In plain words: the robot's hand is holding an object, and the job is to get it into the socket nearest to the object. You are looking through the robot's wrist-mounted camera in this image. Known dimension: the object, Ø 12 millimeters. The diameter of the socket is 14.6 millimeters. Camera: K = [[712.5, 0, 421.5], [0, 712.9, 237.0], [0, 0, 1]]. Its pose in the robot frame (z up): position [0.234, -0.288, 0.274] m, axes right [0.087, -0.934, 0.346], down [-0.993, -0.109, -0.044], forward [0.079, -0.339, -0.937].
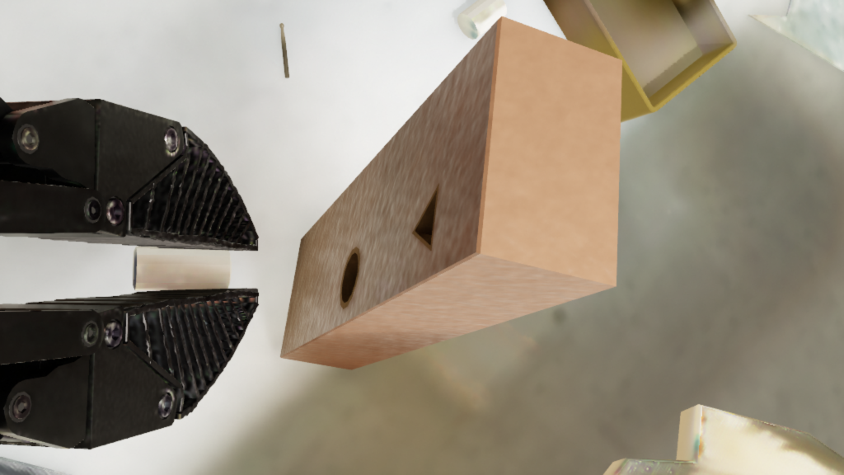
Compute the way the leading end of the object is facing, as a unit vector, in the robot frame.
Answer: [0.09, -0.99, -0.08]

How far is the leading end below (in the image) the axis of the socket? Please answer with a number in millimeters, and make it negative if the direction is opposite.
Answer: 5

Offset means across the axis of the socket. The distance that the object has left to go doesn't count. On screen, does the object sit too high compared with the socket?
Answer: No

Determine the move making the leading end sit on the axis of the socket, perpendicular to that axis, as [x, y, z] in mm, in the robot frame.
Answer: [4.3, -0.5, 12.1]

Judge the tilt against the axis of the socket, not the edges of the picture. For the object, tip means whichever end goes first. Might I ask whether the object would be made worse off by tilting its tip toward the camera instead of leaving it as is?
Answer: No

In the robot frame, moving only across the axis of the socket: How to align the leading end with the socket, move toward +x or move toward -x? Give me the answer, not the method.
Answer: +x

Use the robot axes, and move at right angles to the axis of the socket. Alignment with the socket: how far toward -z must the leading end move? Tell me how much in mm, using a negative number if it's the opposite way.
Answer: -12

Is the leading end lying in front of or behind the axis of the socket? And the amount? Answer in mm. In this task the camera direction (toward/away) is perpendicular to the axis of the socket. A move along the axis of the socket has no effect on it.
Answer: Behind, 12 mm

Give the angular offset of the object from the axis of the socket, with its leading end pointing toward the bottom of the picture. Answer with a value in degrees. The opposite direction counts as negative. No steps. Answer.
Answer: -11.4
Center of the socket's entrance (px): (349, 277)
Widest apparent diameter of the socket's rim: 51 px
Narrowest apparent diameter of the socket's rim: 12 px
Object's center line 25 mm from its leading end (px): (134, 268)
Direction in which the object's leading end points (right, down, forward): [0.91, 0.03, 0.42]
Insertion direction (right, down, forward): [0.92, 0.22, 0.33]
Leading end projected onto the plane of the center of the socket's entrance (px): (336, 291)
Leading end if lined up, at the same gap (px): (236, 253)
